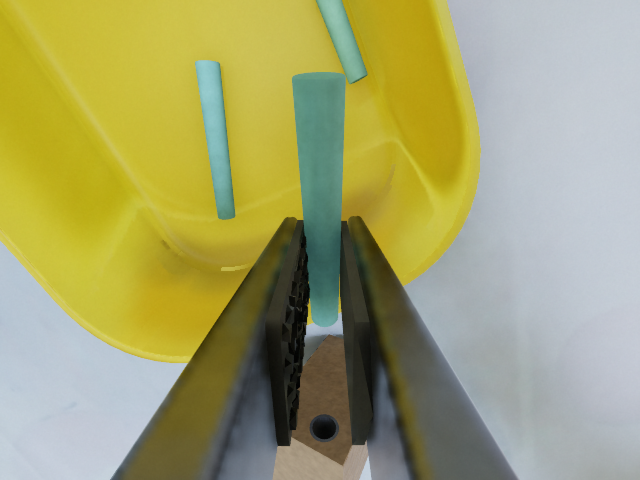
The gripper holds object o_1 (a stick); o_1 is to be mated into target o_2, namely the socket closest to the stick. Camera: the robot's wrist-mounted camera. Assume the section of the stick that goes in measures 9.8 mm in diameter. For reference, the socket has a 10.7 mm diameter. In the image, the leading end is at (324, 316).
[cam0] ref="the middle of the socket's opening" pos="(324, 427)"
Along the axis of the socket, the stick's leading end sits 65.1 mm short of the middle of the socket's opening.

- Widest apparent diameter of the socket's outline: 24 px
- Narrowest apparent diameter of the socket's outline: 22 px
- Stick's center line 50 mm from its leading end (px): (321, 182)
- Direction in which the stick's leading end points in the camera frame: [0.03, 0.81, 0.59]
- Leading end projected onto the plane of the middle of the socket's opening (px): (325, 447)
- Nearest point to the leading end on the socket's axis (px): (323, 302)

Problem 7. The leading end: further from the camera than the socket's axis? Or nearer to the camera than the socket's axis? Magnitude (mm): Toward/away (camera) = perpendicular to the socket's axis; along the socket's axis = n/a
Nearer, 9 mm

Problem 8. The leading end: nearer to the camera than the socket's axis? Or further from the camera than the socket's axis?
Nearer

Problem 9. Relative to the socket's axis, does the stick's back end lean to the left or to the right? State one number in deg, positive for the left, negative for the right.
0.8

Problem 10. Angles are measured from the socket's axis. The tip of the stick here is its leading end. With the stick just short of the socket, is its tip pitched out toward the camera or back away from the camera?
Back away from the camera

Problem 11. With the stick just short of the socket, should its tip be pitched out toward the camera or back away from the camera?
Out toward the camera
